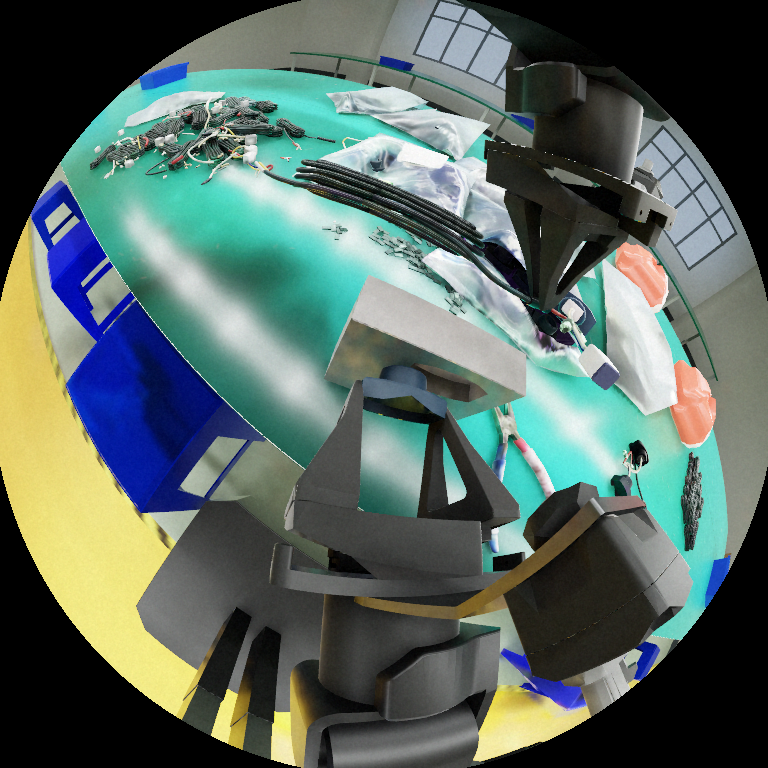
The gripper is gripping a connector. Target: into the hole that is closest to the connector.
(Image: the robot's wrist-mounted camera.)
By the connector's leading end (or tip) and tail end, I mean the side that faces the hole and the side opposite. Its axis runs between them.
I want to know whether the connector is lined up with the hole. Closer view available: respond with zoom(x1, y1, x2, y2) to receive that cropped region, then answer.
zoom(250, 190, 530, 470)
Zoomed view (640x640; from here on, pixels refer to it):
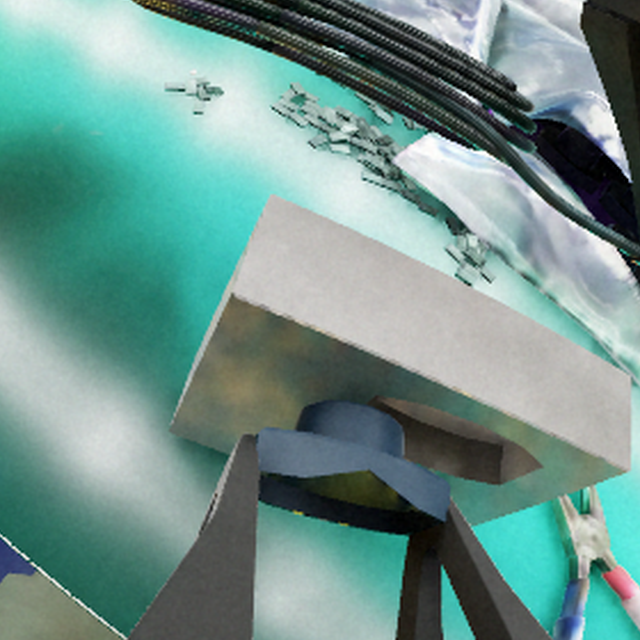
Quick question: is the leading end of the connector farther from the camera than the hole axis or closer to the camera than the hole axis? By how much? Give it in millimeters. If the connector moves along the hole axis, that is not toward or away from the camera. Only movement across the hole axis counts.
Closer, 13.7 mm
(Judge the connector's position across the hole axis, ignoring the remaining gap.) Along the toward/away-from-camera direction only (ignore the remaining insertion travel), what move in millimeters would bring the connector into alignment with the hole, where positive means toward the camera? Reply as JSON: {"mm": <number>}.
{"mm": -13.7}
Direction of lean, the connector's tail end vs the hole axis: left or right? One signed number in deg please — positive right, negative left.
4
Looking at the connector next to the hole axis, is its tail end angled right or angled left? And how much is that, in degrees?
Right, 4 degrees
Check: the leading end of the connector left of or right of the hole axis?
Left
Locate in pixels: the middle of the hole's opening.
(445, 445)
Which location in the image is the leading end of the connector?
(352, 420)
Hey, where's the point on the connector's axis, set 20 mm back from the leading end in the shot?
(341, 493)
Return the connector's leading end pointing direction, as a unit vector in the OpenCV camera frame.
[0.16, -0.91, 0.37]
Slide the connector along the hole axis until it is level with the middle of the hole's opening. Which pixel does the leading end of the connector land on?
(355, 405)
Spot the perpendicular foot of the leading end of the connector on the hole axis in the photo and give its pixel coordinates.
(442, 460)
